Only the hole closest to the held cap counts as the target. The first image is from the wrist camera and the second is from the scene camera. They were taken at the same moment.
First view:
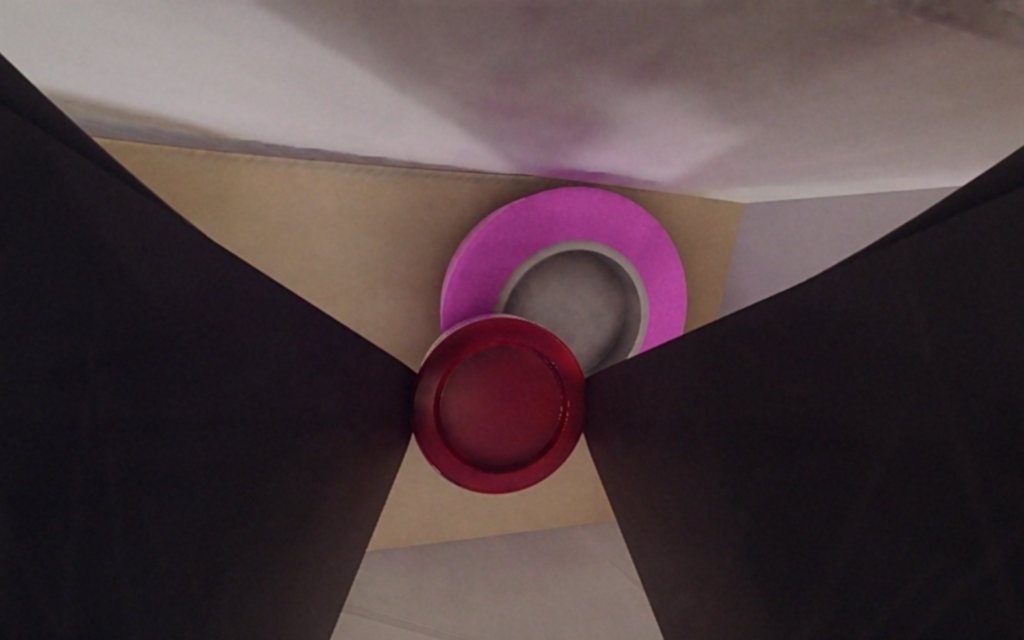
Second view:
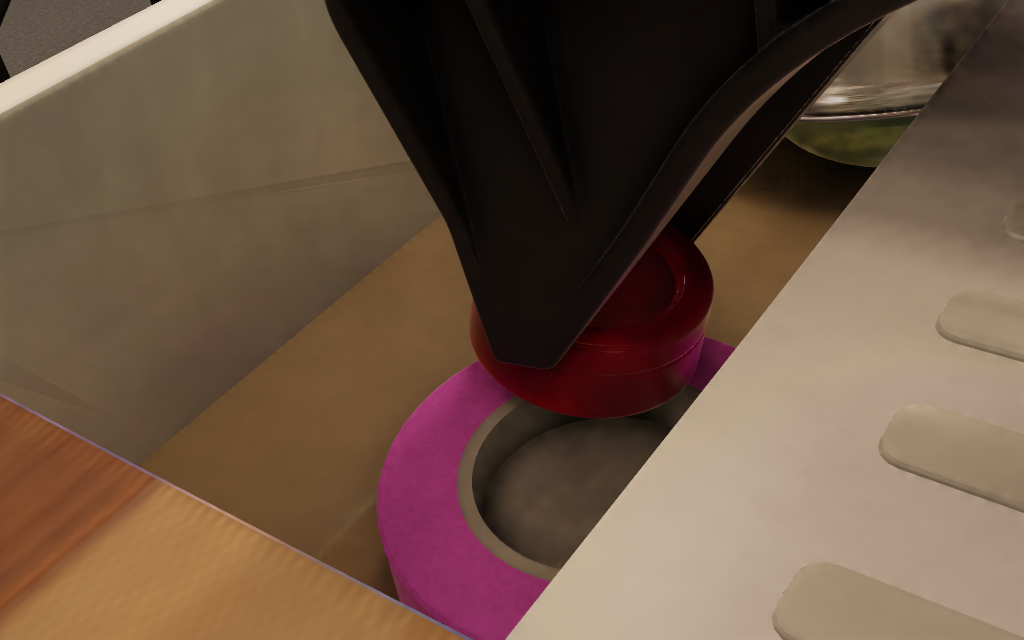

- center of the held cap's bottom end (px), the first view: (495, 390)
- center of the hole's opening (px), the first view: (573, 325)
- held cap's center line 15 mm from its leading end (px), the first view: (502, 405)
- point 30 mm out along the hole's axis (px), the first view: (625, 362)
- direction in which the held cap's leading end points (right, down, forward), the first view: [-0.16, -0.04, 0.99]
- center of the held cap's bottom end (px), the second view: (584, 333)
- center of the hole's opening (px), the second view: (602, 467)
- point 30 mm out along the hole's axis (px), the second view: (588, 334)
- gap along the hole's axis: 5.4 mm
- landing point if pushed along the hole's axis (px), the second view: (586, 354)
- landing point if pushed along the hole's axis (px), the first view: (492, 382)
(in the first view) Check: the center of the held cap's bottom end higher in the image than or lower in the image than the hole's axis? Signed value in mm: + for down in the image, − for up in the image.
16.5
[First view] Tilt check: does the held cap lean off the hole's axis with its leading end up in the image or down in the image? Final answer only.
down
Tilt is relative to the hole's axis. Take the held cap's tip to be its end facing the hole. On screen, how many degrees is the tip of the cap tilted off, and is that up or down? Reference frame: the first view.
13°, down
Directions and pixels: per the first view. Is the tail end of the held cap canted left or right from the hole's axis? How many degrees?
left, 3°
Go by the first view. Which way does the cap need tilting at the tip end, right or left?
Left
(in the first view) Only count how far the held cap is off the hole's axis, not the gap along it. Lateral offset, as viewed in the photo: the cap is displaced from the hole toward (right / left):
Left
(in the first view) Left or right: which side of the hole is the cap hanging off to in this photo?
left
